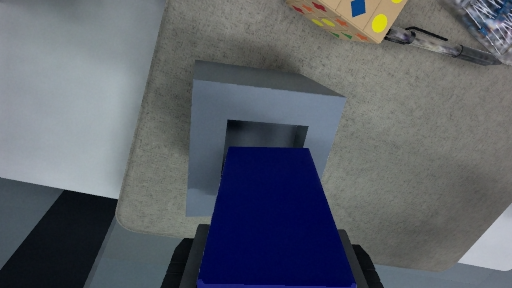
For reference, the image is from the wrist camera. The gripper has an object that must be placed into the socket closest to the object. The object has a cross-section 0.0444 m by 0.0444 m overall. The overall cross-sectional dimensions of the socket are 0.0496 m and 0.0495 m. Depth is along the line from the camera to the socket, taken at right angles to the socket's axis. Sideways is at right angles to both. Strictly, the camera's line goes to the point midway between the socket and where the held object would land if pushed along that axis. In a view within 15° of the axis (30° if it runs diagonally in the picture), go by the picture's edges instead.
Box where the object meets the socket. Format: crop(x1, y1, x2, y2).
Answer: crop(150, 38, 400, 288)
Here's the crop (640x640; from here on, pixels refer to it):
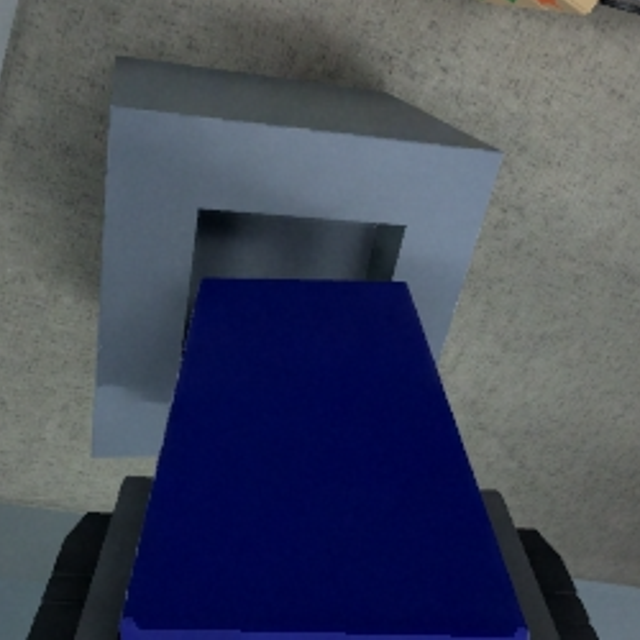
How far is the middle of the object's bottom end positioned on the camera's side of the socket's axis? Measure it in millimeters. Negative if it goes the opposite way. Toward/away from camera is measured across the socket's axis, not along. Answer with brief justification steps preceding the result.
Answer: Leading end at (300, 362), socket at (288, 312)
Gap along the axis ≈ 12.2 mm
Pushed straight in, it lands at (288, 334)
Its miss has a component of 20.2 px farther from the camera
Scale that way ≈ 3.45 px/mm
Offset = 20.2 / 3.45 = 5.9 mm
=> -5.9
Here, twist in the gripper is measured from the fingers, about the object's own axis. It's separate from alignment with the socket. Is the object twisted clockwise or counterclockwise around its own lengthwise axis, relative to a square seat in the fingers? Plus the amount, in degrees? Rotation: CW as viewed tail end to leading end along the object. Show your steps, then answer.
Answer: Across its leading end, its midline runs from (203, 360) to (397, 364)
Square in the fingers, that would run from (203, 359) to (397, 365)
So it's rolled about 1° counterclockwise
=> Counterclockwise, 1°
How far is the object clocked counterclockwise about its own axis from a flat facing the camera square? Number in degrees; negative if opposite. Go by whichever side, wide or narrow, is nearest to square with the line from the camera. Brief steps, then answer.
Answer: Across its leading end, its midline runs from (203, 360) to (397, 364)
Square to the camera, that would run from (203, 365) to (398, 359)
So it's rolled about 4° clockwise
=> -4
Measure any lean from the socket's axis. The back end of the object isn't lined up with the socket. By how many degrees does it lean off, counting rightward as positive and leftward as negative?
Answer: -12°
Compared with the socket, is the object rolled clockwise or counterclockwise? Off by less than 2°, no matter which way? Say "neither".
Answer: Counterclockwise
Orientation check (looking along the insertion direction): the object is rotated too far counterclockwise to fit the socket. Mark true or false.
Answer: True
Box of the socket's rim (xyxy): [175, 207, 407, 397]
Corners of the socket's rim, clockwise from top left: (197, 207), (407, 224), (362, 397), (175, 395)
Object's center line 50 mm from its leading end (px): (307, 549)
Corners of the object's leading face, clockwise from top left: (199, 275), (408, 279), (387, 438), (206, 434)
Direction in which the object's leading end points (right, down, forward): [0.02, -0.47, 0.88]
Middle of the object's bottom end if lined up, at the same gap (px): (300, 338)
